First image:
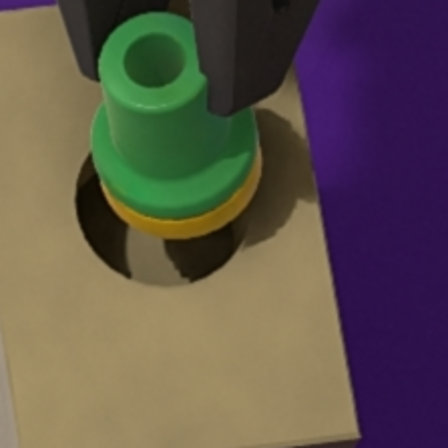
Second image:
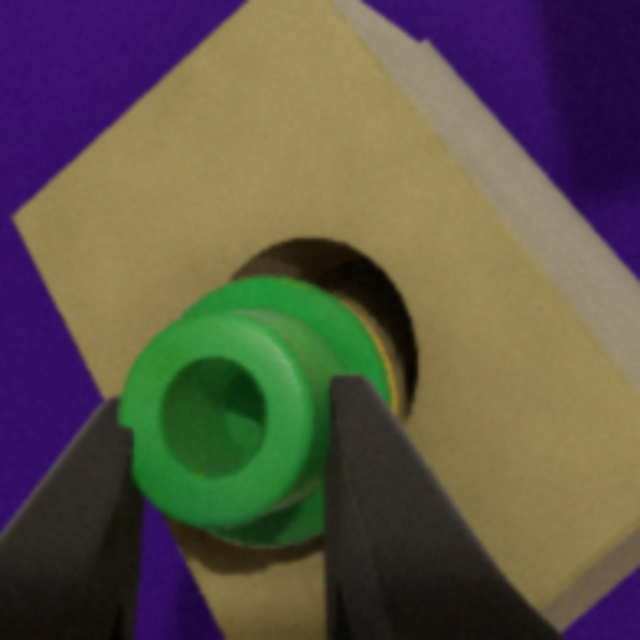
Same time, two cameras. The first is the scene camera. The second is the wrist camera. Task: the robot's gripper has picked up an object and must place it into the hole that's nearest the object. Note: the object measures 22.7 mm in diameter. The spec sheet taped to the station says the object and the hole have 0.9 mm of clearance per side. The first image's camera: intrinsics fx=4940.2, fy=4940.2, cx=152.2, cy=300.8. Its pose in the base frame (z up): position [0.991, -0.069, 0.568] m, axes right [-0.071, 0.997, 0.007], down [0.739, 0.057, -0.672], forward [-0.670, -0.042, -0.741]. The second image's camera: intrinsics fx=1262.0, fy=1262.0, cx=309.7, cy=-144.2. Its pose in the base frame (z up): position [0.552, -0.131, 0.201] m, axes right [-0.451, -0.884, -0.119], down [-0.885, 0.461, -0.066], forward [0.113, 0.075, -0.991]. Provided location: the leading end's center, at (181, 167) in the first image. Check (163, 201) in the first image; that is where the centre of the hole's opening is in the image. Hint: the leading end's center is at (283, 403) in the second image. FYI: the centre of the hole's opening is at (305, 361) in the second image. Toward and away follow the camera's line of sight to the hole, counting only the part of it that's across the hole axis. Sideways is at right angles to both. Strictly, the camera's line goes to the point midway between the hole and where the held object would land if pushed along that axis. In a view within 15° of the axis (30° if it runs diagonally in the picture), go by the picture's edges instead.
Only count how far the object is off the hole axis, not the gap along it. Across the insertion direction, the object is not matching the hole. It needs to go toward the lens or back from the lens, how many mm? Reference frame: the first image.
Toward the lens, 4.0 mm.

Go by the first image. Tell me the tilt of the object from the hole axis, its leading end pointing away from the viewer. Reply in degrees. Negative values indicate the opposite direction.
-4.7

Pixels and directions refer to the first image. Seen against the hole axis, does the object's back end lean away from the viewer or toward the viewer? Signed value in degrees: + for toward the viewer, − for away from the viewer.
-4.7

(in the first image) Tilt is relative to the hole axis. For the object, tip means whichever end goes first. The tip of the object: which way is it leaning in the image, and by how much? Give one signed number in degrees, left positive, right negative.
-15.7°

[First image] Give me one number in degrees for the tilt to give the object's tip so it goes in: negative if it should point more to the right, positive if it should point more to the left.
+15.7°
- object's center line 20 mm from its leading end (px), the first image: (164, 99)
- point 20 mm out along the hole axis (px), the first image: (180, 157)
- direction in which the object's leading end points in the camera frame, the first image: [0.12, 0.43, 0.89]
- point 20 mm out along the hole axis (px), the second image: (210, 352)
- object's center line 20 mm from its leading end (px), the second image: (243, 411)
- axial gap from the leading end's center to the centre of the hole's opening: 4.6 mm
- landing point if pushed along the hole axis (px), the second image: (303, 404)
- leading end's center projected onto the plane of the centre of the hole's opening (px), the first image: (177, 177)
